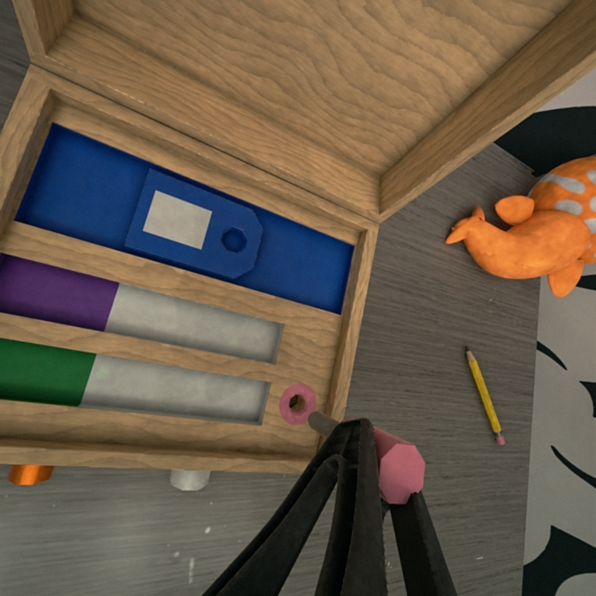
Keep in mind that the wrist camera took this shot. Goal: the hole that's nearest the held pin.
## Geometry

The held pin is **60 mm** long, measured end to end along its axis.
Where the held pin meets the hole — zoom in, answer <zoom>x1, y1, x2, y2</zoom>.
<zoom>250, 340, 370, 460</zoom>
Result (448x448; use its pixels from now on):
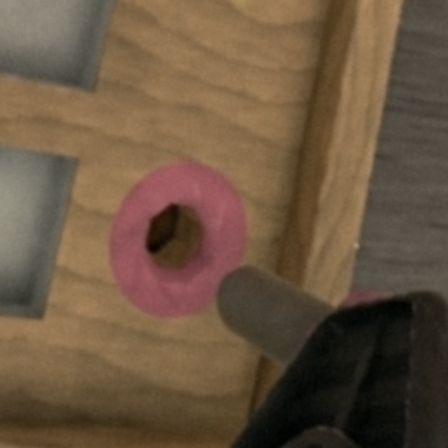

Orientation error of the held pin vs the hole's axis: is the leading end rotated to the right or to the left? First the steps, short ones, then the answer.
Leading end at (234,291)
10 mm back along its center line: (269,313)
If it were straight, that would be at (275,319)
The difference has a component of 5.5 px to the left
At about 7.81 px/mm, that's 5.5 / 7.81 = 0.7 mm
Its tail end leans asin(0.7 / 10) = 4° that way, so its leading end points to the right
Final answer: Right

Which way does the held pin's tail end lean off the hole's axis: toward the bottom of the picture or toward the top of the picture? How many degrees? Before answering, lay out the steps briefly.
Leading end at (234,291)
10 mm back along its center line: (269,313)
If it were straight, that would be at (275,319)
The difference has a component of 6.3 px toward the top of the picture
At about 9.04 px/mm, that's 6.3 / 9.04 = 0.7 mm
Its tail end leans asin(0.7 / 10) = 4° that way, so its leading end points toward the bottom of the picture
Final answer: Up, 4°

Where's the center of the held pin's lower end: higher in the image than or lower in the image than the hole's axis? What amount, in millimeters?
Higher, 1.1 mm

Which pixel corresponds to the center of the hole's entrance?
(180,239)

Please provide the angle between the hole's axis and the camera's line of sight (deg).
29°

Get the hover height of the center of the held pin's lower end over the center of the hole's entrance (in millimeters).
26.1 mm

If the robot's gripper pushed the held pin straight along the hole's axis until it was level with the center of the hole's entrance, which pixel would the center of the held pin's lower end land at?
(149,235)

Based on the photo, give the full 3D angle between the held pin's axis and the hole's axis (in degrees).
6°
